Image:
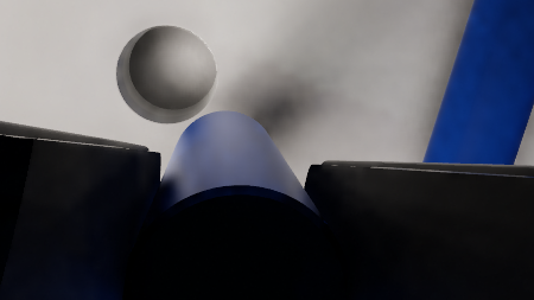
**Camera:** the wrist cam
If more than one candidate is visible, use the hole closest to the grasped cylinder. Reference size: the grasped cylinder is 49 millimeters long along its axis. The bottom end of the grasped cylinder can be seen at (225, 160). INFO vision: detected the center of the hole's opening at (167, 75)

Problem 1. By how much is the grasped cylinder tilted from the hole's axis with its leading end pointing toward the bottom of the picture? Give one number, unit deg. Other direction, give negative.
4.6
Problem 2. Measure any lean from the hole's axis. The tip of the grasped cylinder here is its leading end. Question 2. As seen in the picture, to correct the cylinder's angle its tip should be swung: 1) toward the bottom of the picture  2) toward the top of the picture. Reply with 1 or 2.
2
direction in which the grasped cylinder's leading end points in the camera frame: [-0.11, -0.06, 0.99]
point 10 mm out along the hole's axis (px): (161, 82)
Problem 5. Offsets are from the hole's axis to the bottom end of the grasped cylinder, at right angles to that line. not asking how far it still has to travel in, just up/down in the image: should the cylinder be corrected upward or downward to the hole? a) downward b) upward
b
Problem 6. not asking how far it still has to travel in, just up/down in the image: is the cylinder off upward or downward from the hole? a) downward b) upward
a
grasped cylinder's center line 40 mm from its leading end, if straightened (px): (231, 291)
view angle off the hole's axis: 8.6°
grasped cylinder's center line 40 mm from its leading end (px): (233, 254)
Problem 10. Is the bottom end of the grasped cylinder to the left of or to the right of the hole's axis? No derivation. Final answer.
right
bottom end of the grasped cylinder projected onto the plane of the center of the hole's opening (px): (224, 143)
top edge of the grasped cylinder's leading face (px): (224, 110)
